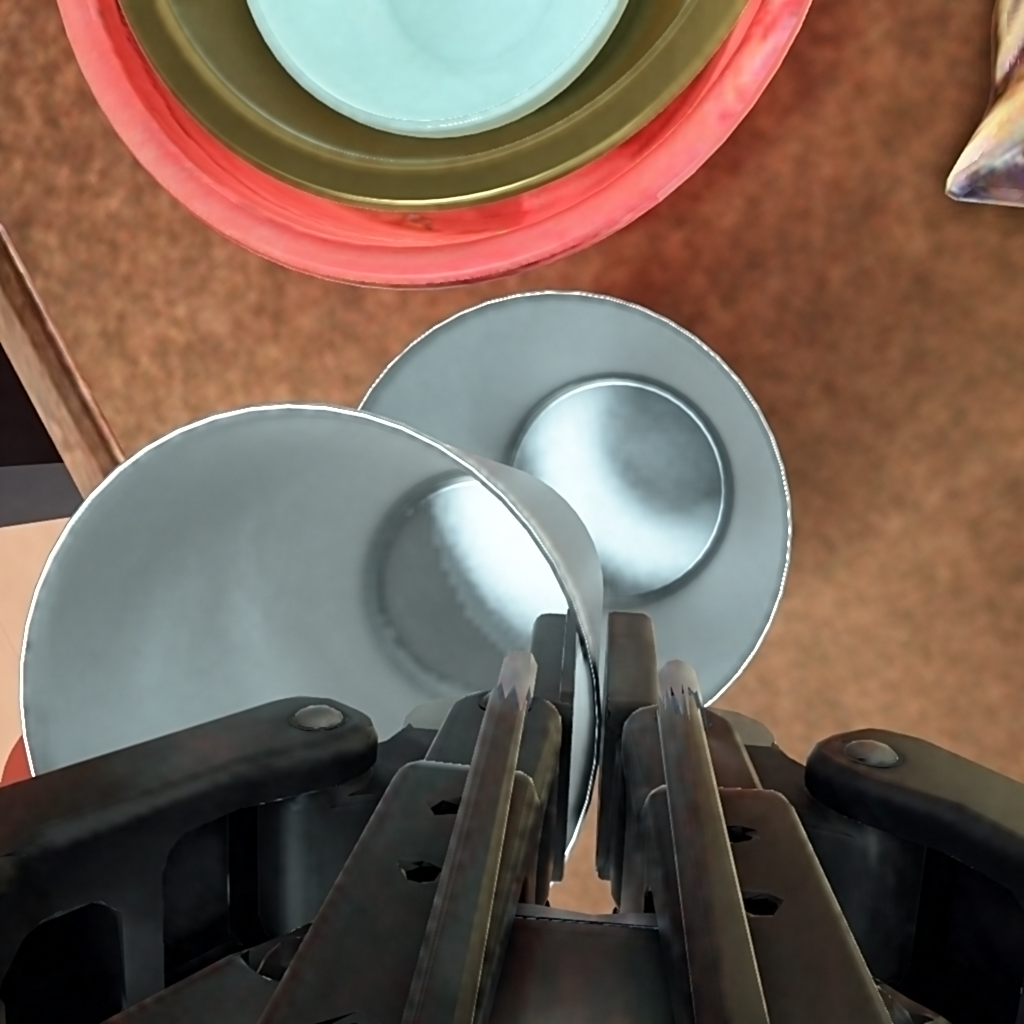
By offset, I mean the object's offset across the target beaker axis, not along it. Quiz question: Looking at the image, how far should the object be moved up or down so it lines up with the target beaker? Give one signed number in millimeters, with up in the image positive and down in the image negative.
+13.4 mm

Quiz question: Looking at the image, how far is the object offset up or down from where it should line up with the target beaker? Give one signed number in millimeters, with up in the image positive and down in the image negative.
-13.4 mm

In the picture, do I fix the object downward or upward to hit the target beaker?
Fix it upward in the picture.

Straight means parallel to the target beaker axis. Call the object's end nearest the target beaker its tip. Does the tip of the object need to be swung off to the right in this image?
Yes.

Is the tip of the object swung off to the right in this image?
No.

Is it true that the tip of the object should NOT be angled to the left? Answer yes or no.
yes

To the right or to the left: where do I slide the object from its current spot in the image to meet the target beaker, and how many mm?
To the right, 15.4 mm
